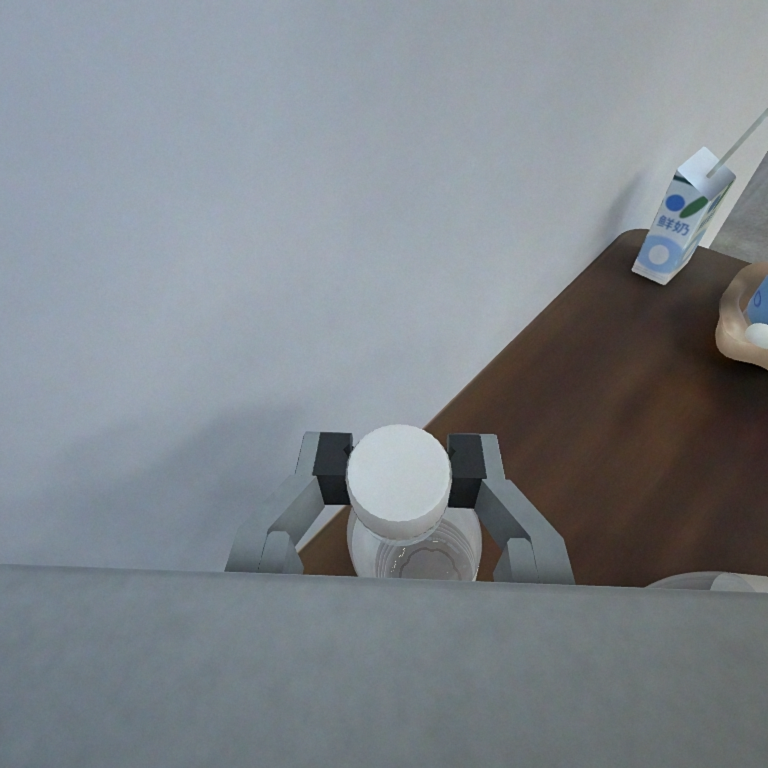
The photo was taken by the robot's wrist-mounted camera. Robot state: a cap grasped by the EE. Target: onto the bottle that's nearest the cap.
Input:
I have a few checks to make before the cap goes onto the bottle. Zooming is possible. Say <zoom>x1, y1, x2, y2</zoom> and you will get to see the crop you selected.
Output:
<zoom>320, 440, 510, 630</zoom>
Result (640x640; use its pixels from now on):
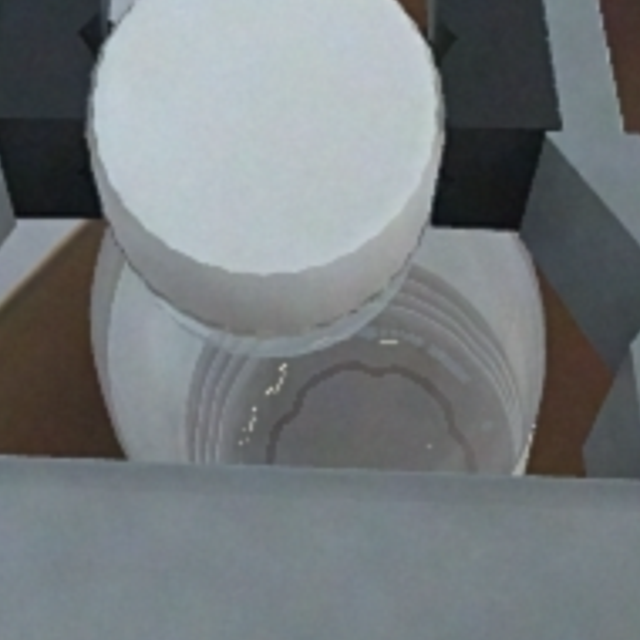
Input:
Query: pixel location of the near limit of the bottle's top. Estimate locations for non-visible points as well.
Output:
(322, 341)
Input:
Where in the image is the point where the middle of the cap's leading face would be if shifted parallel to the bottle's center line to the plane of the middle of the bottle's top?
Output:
(287, 229)
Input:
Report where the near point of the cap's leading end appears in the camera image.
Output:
(324, 333)
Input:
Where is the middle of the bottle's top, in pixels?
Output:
(269, 191)
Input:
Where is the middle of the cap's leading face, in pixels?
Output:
(266, 170)
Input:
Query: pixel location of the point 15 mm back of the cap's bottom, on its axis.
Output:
(264, 112)
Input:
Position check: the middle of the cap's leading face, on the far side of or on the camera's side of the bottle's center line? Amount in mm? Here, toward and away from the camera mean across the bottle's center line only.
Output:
Camera's side, 4.5 mm
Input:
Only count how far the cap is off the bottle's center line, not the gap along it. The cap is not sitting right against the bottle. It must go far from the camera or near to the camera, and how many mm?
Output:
Far from the camera, by 4.5 mm.
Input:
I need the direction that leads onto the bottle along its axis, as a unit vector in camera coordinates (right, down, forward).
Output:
[0.15, 0.56, 0.82]
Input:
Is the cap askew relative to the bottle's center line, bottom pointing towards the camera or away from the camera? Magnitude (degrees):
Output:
Away, 2.4°
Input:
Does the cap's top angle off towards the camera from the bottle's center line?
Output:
Yes
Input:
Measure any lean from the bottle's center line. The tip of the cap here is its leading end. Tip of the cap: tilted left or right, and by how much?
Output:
Left by 5.6°
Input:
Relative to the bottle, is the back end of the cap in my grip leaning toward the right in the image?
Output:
Yes
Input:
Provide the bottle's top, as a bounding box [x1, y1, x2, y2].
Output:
[121, 51, 422, 351]
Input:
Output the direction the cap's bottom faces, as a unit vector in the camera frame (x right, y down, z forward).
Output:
[0.05, 0.56, 0.83]
